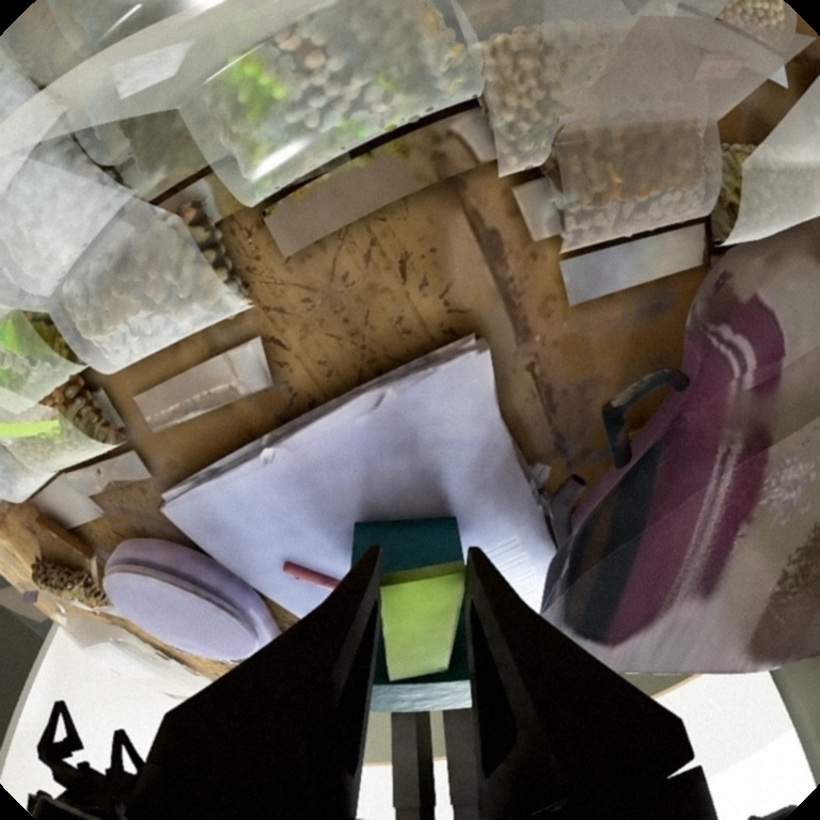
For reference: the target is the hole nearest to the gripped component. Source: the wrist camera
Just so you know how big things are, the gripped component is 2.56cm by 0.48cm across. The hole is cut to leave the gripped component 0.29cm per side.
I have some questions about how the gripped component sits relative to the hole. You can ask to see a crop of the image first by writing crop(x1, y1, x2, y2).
crop(340, 530, 510, 700)
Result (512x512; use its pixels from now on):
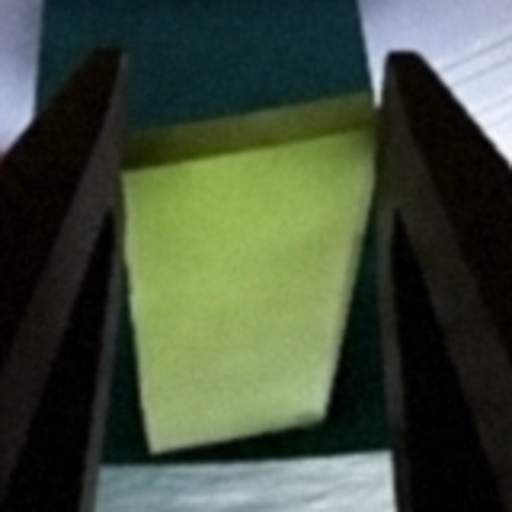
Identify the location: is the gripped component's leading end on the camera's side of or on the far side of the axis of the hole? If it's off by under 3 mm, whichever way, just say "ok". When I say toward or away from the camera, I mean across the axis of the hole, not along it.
camera's side
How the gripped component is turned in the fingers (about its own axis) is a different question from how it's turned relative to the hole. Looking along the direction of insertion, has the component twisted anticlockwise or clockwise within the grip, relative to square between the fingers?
anticlockwise
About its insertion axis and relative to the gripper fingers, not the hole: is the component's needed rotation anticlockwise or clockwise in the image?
clockwise
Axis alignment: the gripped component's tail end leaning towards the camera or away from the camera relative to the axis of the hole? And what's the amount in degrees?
1° away
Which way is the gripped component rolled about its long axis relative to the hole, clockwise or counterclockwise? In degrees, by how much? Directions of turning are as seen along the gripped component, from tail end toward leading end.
10° counterclockwise
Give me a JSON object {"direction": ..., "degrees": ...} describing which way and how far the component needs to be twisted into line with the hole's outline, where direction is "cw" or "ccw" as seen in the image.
{"direction": "cw", "degrees": 10}
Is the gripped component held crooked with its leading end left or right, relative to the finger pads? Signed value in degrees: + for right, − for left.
0
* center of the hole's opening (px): [249, 400]
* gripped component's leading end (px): [234, 424]
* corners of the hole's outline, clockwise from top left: [142, 373], [351, 362], [359, 424], [143, 435]
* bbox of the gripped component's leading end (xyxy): [144, 392, 324, 453]
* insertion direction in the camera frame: [0.01, 0.87, 0.50]
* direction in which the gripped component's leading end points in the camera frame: [0.00, 0.87, 0.49]
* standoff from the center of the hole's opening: 0.8 mm
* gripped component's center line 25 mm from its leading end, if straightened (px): [235, 358]
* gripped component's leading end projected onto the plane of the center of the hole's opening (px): [234, 425]
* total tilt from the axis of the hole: 1°
